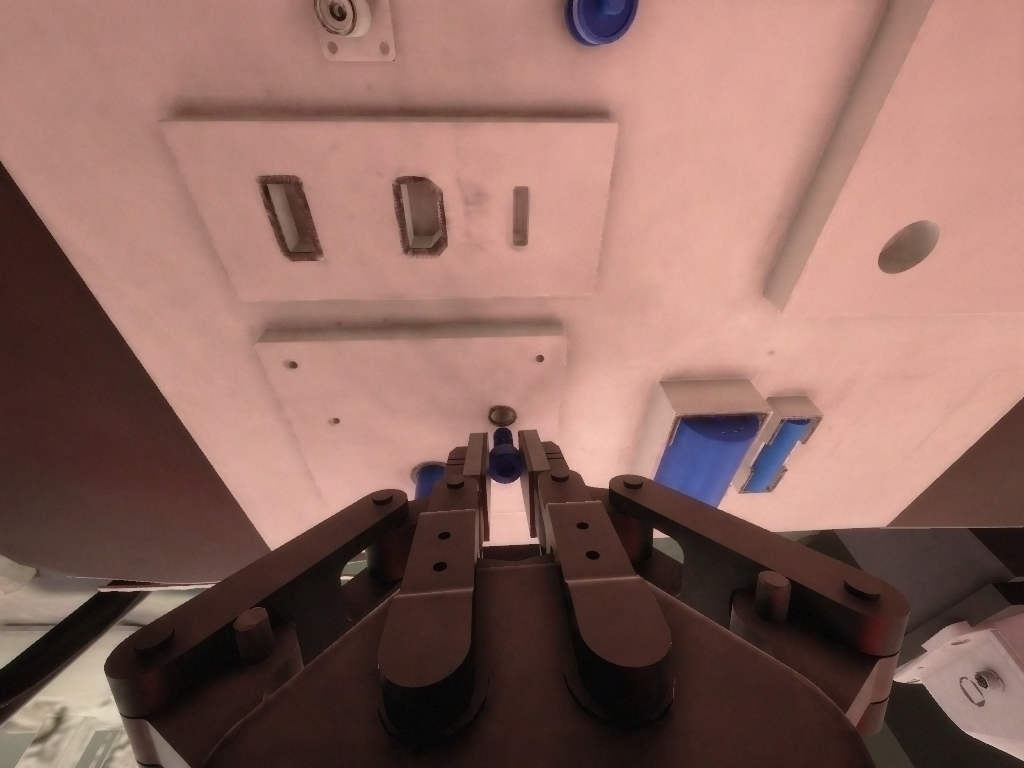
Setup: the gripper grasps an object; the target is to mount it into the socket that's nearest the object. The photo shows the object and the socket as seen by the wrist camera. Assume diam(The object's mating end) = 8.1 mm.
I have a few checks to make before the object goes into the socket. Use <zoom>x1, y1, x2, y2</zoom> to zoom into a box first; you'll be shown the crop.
<zoom>440, 380, 560, 500</zoom>
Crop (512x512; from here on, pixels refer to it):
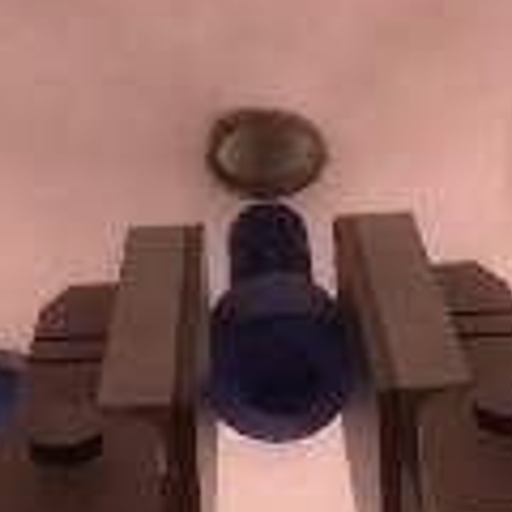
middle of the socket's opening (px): (263, 154)
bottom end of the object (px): (267, 237)
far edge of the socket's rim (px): (265, 186)
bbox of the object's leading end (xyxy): [227, 200, 308, 274]
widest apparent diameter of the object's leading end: 82 px
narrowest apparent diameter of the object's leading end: 74 px
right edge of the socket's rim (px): (309, 151)
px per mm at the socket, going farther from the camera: 7.4
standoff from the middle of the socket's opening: 0.28 cm
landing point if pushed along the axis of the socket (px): (266, 217)
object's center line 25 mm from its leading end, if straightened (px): (279, 444)

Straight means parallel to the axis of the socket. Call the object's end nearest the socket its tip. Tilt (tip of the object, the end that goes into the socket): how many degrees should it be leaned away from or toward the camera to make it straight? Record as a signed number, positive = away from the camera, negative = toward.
-21°

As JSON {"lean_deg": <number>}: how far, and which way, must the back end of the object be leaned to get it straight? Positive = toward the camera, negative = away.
{"lean_deg": -21}

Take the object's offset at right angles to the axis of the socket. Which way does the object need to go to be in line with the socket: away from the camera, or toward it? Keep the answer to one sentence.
It needs to go toward the camera.

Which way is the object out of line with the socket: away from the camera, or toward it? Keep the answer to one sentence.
It is out of line away from the camera.
